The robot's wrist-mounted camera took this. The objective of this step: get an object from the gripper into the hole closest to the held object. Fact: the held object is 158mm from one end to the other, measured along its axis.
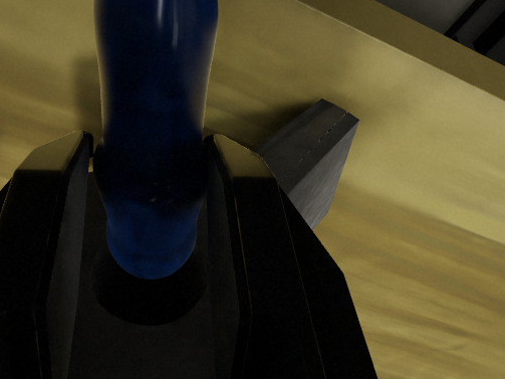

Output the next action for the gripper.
Shift the object 3.4 mm away from the viewer. Then push it straight in.
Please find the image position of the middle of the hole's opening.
(149, 272)
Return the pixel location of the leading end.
(151, 252)
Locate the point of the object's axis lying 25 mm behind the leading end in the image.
(153, 172)
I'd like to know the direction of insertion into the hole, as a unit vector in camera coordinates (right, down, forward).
[-0.08, 0.70, 0.71]
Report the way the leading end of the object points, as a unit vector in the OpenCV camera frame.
[-0.08, 0.71, 0.70]
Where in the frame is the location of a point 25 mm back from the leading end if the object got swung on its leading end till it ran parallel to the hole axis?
(152, 173)
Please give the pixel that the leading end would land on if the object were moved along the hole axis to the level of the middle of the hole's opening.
(150, 284)
